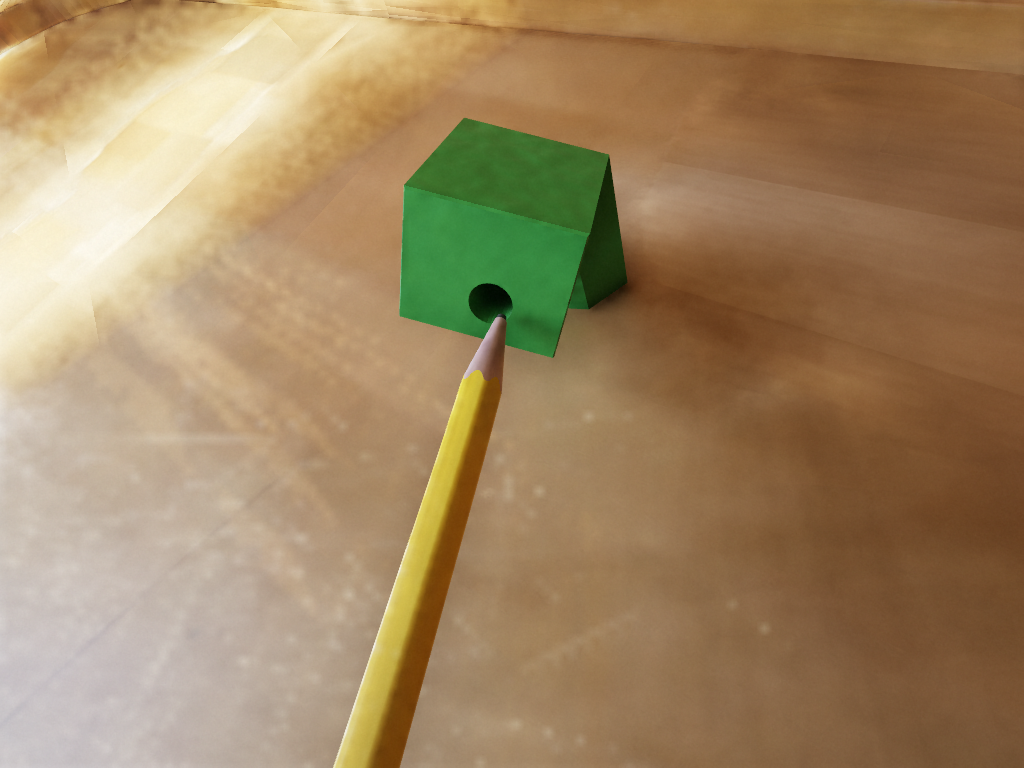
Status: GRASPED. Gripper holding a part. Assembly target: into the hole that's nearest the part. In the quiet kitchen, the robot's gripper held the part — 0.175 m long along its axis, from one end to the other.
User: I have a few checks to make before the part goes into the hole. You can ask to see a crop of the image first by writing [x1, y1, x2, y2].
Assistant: [350, 230, 550, 430]
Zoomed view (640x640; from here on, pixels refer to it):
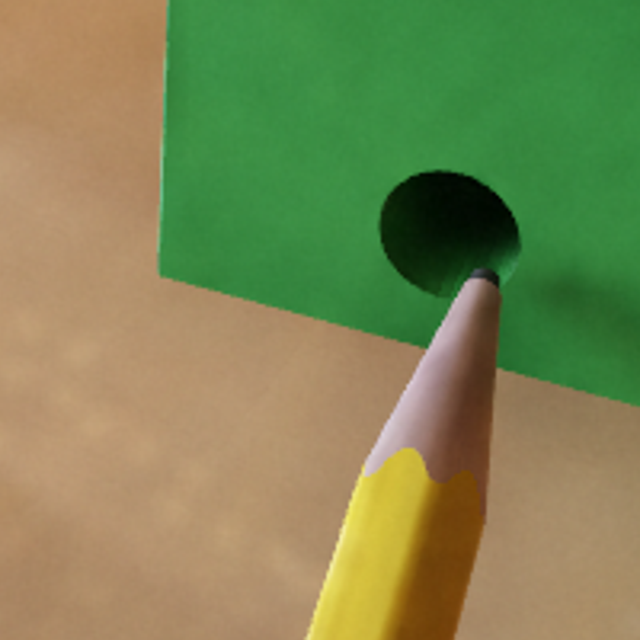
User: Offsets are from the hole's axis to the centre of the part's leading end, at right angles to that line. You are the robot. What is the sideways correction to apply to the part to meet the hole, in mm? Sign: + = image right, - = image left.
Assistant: -2.8 mm
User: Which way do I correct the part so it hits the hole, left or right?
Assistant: left
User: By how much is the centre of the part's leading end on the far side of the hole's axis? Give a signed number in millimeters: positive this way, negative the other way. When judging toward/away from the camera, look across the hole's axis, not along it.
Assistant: 0.0
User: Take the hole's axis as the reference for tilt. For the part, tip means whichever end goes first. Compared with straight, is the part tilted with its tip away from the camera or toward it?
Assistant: It's tilted with its tip toward the camera.
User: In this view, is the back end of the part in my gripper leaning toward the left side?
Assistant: No
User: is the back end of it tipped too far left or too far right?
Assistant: right
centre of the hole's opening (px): (449,237)
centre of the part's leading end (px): (487,274)
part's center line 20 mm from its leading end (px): (400,560)
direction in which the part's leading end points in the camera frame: [0.20, -0.78, 0.59]
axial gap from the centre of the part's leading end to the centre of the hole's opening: 1.7 mm
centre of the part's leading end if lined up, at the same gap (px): (442,254)
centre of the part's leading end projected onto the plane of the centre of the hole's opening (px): (494,257)
